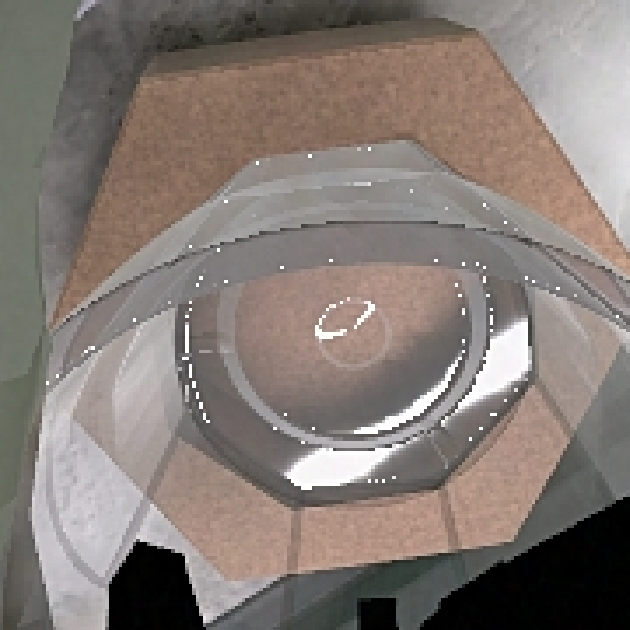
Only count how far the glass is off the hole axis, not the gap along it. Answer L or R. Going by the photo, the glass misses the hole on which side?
R
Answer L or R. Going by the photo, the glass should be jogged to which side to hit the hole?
L
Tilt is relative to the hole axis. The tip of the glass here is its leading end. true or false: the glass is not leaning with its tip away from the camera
false
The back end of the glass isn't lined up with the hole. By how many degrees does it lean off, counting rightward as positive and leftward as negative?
-4°
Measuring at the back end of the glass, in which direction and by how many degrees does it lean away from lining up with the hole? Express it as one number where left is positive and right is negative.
+4°
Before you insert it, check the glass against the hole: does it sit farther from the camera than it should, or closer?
Closer
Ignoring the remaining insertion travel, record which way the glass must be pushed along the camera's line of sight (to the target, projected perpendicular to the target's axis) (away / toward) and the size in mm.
Away, 3.5 mm
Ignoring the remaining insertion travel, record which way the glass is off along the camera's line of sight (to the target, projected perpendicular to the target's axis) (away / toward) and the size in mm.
Toward, 3.5 mm
